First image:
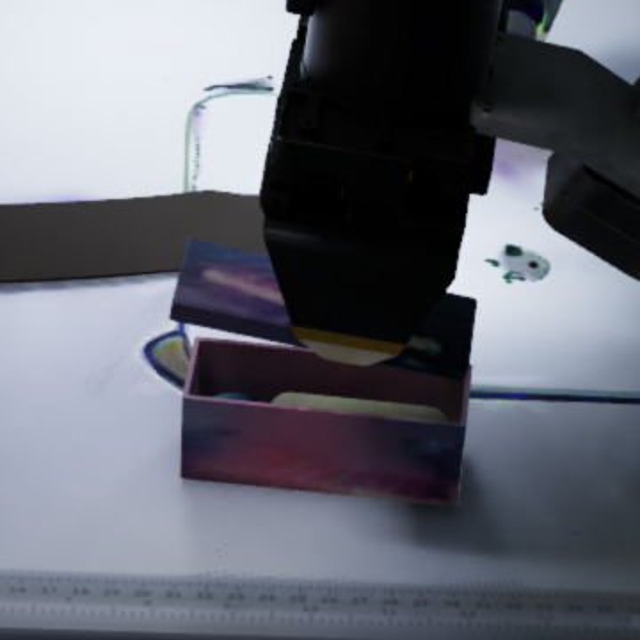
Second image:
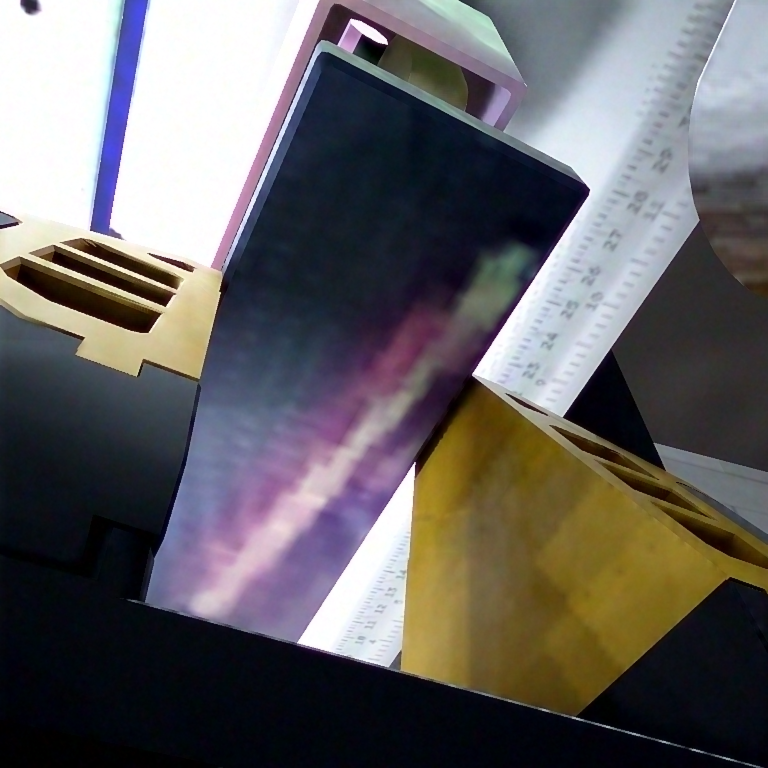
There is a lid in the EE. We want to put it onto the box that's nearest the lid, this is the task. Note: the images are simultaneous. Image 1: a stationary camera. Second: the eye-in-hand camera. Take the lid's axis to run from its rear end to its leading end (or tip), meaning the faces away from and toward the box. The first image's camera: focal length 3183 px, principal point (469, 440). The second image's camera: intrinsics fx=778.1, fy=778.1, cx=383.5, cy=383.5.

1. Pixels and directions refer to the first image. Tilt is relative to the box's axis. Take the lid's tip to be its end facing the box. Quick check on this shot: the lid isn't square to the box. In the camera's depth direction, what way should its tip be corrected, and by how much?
Away from the camera, 2°
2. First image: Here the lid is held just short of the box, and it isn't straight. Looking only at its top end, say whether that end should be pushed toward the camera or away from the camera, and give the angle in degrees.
Toward the camera, 2°
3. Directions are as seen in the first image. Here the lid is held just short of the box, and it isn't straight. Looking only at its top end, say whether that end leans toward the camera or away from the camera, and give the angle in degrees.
Away from the camera, 2°
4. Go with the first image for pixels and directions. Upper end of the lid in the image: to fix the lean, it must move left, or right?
left
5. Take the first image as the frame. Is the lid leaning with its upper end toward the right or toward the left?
Its upper end is leaning toward the right.
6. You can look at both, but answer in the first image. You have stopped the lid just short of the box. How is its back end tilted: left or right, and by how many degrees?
Right, 7°
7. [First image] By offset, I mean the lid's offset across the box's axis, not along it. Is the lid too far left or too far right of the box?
left
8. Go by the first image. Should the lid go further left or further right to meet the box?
right
